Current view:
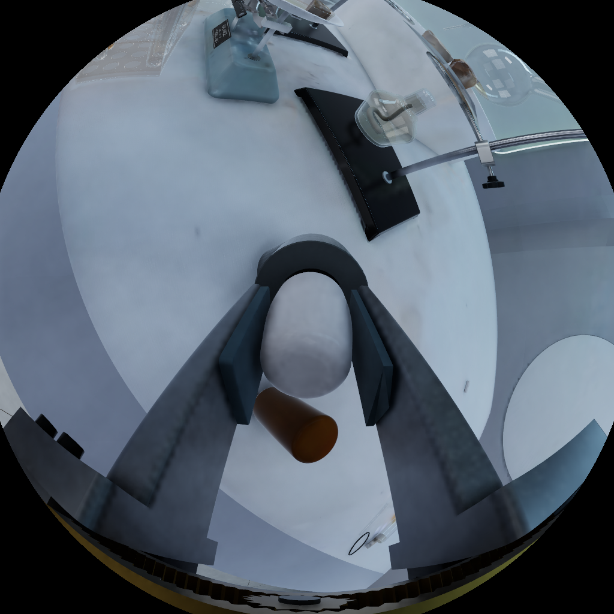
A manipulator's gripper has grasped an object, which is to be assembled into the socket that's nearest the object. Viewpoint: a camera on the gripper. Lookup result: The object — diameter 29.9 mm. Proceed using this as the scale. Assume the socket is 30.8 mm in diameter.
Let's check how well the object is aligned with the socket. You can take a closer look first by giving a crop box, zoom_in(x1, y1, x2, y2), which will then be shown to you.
zoom_in(220, 230, 400, 410)
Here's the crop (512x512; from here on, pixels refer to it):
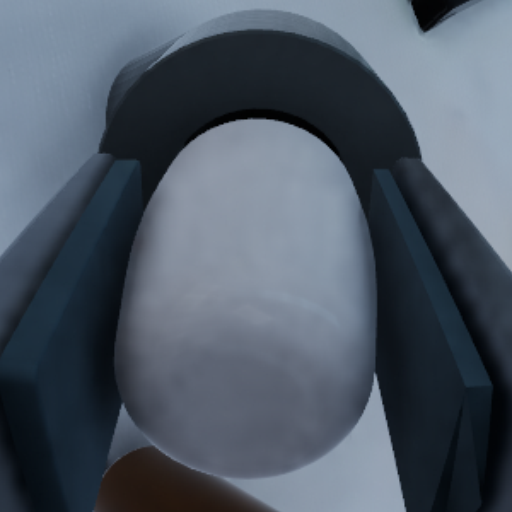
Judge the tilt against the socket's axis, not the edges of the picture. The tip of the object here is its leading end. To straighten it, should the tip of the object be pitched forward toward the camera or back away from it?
The tip should be pitched forward toward the camera.
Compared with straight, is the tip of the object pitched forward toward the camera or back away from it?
The tip is pitched back away from the camera.
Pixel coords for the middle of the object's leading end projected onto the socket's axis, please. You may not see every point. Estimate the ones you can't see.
(257, 229)
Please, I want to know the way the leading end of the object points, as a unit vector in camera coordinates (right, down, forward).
[0.05, -0.37, 0.93]
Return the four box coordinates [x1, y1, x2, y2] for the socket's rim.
[166, 108, 351, 280]
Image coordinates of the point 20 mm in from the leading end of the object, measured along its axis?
(251, 278)
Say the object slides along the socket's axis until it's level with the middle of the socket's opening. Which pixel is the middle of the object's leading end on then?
(259, 187)
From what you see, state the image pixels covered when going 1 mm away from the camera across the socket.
5.6
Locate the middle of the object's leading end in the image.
(257, 216)
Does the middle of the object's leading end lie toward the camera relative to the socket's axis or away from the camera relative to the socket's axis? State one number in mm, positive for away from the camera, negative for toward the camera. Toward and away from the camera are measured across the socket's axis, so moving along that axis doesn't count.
-2.2
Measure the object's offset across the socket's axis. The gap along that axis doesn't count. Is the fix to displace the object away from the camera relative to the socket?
Yes
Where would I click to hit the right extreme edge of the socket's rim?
(351, 204)
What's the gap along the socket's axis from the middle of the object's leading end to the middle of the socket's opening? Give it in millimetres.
12.0 mm
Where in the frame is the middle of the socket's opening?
(258, 199)
